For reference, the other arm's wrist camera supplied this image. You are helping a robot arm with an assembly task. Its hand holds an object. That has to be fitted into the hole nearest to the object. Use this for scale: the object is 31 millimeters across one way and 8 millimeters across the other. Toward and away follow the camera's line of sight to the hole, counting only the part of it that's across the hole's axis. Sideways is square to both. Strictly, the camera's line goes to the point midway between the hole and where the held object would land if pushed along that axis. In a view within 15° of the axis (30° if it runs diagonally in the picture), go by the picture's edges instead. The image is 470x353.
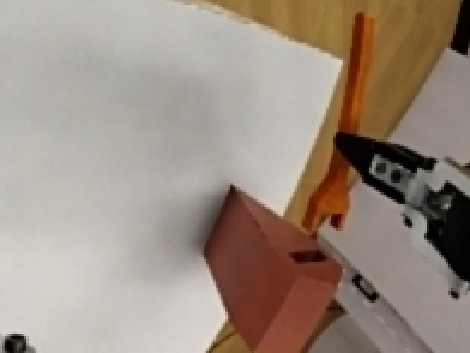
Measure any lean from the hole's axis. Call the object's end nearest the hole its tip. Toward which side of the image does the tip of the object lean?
Right
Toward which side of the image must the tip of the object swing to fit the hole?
Left
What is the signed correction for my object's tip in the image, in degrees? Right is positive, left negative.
-9°
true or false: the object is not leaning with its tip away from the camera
true
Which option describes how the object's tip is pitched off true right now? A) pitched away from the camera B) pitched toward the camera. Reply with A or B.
B
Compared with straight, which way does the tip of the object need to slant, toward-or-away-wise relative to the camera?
Away from the camera
